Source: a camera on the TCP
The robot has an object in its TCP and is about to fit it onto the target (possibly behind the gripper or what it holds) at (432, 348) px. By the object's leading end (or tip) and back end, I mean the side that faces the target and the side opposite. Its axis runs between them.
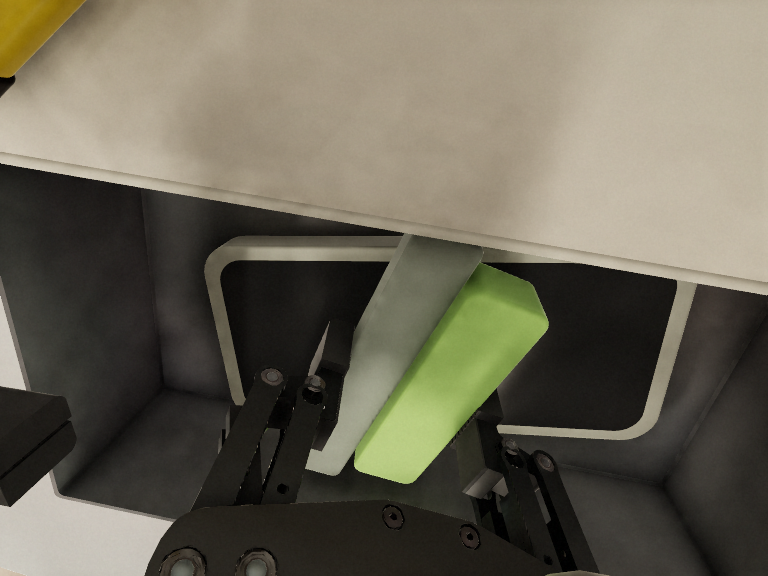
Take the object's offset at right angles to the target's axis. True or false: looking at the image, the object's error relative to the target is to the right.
False

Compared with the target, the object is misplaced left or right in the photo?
Left

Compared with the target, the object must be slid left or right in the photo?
Right

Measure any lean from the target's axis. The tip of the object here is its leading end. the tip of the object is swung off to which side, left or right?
left

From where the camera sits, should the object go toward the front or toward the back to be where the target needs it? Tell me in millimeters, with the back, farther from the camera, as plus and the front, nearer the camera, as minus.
+5.2 mm

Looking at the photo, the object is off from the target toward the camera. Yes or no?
Yes

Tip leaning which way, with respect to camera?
Toward the camera.

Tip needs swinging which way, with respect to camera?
Away from the camera.

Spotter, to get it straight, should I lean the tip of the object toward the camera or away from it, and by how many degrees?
Away from the camera, 11.2°
